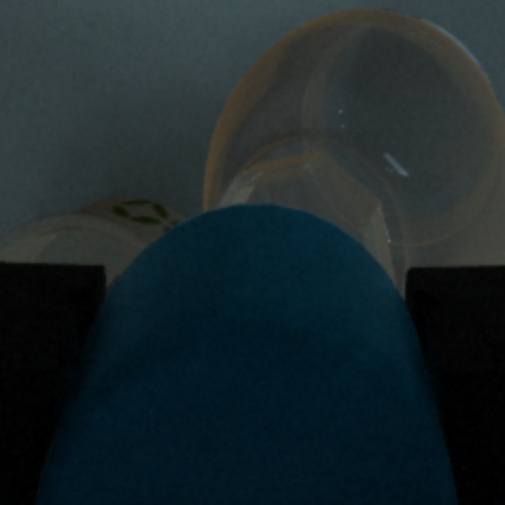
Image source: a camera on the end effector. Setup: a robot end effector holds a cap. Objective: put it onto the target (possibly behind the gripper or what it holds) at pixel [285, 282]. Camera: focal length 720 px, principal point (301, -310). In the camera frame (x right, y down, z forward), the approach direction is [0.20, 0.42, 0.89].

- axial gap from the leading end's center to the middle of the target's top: 26 mm
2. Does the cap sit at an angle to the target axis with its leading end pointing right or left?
left
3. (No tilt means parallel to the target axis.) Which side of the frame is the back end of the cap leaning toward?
Right
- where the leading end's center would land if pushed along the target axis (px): (308, 287)
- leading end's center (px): (252, 379)
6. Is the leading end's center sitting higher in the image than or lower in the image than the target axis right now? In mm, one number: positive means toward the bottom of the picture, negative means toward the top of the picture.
0
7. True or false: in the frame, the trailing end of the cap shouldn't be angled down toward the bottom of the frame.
True
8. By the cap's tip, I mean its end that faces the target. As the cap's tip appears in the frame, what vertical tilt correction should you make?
Tip tilted down
